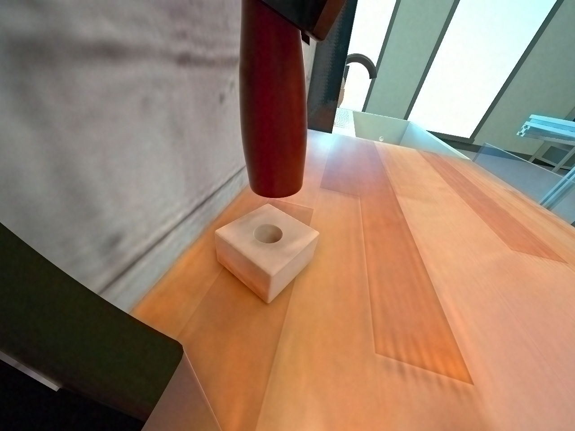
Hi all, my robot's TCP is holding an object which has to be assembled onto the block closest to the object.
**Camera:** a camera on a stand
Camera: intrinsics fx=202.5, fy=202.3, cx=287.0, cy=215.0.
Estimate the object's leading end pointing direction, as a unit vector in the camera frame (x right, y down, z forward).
[0.00, 0.80, 0.60]
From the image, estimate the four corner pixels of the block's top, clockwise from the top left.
x=213, y=230, x=268, y=202, x=320, y=232, x=272, y=276
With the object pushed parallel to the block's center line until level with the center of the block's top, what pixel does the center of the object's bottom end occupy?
x=271, y=232
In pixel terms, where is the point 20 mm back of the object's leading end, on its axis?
x=273, y=119
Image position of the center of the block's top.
x=269, y=231
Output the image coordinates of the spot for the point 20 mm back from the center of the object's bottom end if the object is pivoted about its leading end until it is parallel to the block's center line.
x=283, y=120
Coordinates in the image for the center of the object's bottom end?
x=276, y=185
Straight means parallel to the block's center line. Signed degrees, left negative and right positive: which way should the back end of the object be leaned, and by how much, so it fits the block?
+8°
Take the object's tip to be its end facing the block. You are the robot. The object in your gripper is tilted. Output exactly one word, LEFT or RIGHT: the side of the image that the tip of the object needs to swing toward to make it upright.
LEFT
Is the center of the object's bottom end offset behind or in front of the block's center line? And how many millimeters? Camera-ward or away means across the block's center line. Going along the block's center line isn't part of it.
0.4 mm in front
